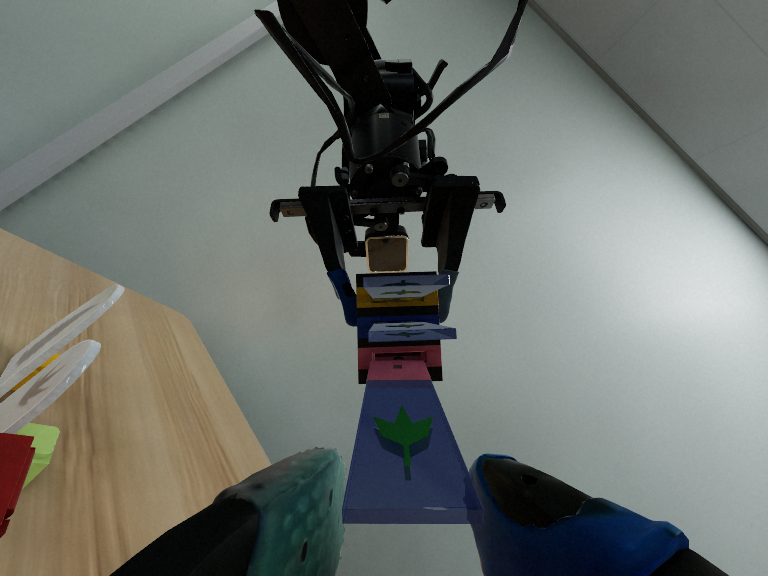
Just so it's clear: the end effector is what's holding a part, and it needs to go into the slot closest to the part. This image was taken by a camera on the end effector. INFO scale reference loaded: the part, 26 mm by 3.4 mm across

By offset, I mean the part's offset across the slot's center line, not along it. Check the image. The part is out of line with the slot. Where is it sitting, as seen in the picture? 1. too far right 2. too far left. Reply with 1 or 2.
2
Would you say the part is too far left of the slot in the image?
Yes
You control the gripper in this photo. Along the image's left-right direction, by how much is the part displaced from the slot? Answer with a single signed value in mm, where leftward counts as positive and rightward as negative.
+2.1 mm
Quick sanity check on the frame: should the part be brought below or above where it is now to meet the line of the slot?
Above
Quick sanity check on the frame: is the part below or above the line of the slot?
Below
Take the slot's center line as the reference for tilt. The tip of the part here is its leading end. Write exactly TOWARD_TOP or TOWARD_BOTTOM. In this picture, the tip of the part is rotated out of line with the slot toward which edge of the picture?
TOWARD_TOP
